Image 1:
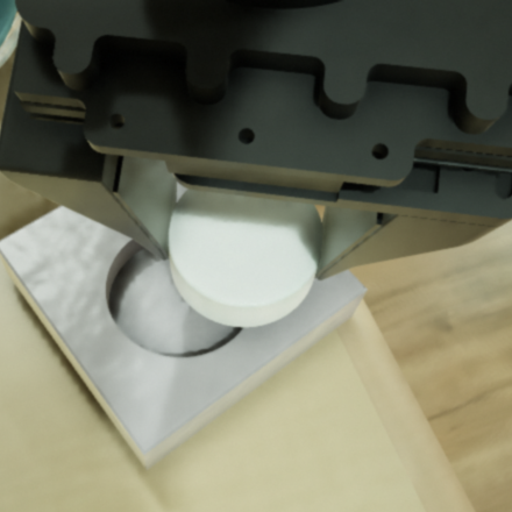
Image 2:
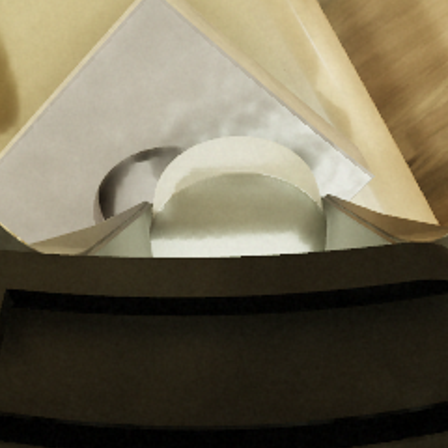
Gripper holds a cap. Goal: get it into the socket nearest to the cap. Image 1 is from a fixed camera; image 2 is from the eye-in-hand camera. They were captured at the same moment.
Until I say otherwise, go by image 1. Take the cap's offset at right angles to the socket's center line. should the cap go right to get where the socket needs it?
no
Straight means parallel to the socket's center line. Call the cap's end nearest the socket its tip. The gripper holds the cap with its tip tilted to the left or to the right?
The tip is tilted to the right.
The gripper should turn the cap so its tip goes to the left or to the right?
So the tip goes to the left.
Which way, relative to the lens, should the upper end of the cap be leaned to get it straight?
Away from the lens
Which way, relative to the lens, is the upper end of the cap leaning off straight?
Toward the lens
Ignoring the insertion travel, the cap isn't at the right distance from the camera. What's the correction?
Bring it closer to the camera.
